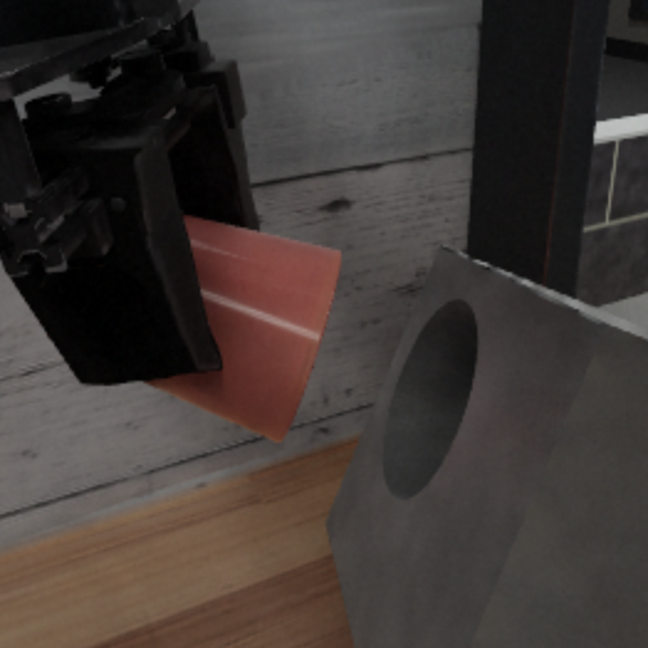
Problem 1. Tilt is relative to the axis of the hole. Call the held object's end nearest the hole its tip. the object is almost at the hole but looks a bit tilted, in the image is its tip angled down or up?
its tip is angled up.
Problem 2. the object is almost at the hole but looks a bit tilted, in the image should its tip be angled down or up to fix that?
its tip should be angled down.
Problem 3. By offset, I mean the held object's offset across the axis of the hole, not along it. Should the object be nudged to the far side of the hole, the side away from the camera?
Yes
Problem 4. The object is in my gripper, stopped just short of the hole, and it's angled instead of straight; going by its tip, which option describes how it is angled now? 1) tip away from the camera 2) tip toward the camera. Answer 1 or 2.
2
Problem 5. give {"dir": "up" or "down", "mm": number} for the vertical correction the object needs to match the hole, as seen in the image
{"dir": "down", "mm": 1.2}
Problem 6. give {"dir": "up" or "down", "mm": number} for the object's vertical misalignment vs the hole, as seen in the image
{"dir": "up", "mm": 1.2}
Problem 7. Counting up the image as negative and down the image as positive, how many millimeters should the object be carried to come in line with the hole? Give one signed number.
+1.2 mm
